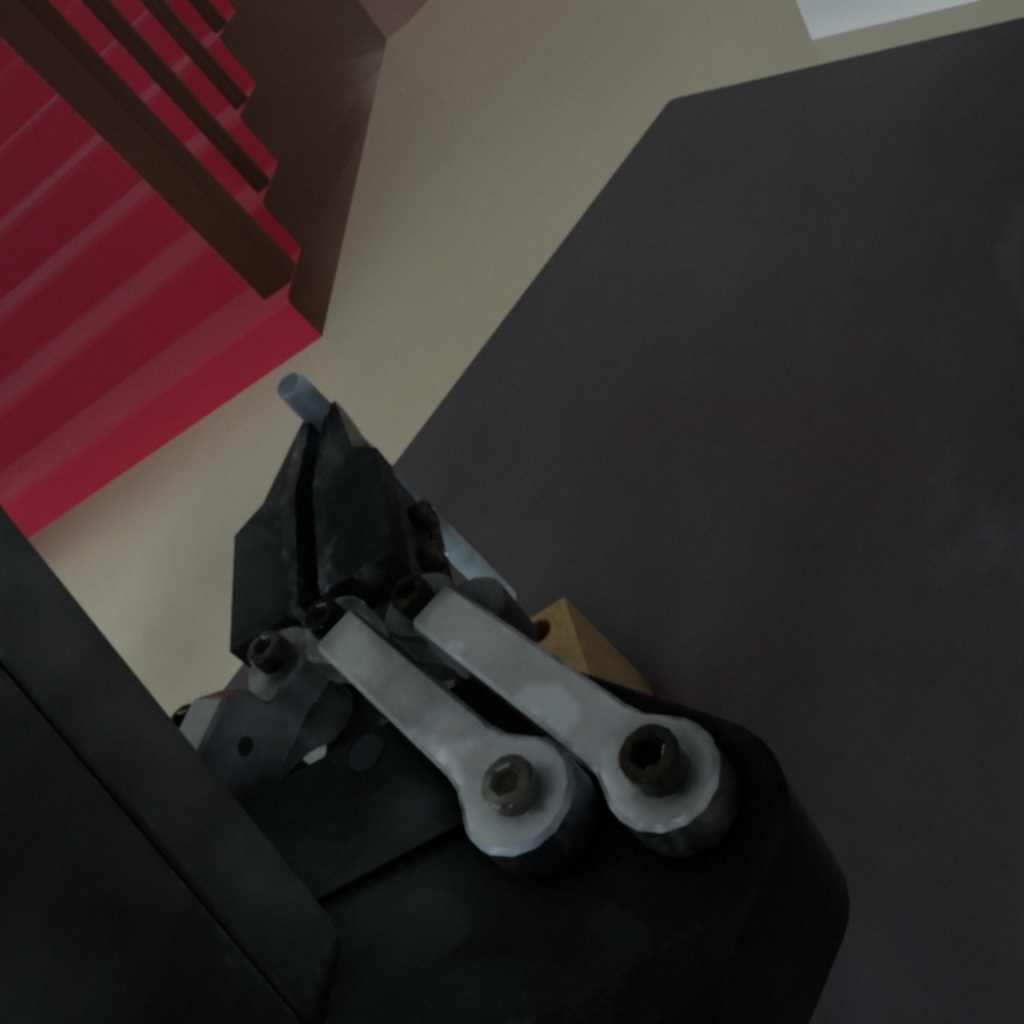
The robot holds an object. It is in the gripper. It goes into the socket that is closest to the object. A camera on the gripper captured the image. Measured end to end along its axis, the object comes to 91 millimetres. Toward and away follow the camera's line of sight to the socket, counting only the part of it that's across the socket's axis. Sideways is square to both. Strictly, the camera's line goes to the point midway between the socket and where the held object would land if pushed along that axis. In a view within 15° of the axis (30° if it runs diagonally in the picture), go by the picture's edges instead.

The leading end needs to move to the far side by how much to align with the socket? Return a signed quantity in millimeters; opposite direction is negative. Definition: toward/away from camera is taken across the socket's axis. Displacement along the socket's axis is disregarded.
4
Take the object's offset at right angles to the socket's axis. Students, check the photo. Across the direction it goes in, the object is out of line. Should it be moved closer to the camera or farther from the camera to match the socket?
Farther
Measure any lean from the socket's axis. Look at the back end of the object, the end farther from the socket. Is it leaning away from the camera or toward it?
Toward it
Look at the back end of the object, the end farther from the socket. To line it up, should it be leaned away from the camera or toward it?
Away
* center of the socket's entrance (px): (538, 631)
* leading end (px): (506, 599)
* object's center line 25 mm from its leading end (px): (460, 553)
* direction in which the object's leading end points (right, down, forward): [0.44, 0.51, 0.74]
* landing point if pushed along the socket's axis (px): (547, 638)
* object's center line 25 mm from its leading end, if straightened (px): (449, 545)
